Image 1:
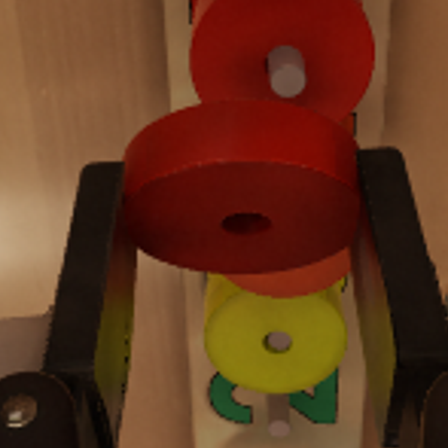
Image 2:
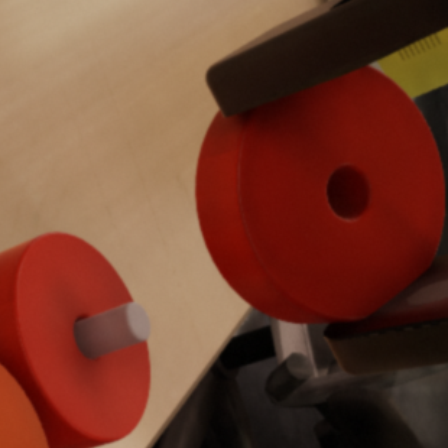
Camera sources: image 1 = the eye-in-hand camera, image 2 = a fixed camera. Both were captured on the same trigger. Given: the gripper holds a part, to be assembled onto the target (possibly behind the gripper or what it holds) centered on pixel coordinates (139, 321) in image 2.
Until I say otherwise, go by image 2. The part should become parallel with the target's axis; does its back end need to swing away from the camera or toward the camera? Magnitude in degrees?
29.1° away

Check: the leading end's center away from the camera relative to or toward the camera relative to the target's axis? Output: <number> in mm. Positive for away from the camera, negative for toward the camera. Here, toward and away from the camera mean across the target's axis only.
-1.8

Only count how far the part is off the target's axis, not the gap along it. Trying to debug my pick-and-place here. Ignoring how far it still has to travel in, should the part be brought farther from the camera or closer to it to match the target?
Farther

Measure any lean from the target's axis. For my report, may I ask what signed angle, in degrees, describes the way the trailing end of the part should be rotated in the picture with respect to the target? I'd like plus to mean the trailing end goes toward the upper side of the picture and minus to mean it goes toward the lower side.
+7.2°
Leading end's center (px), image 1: x=240, y=167
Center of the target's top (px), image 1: x=288, y=82
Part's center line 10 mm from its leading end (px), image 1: x=241, y=224
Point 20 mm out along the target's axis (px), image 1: x=295, y=128
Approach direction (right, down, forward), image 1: [0.08, -0.49, 0.87]
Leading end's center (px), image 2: x=299, y=197
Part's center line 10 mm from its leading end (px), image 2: x=345, y=188
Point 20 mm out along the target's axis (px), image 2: x=245, y=283
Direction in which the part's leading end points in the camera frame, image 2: [-0.43, 0.04, 0.90]
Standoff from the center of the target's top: 33.8 mm
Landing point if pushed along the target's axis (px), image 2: x=114, y=270
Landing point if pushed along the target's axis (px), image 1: x=238, y=81
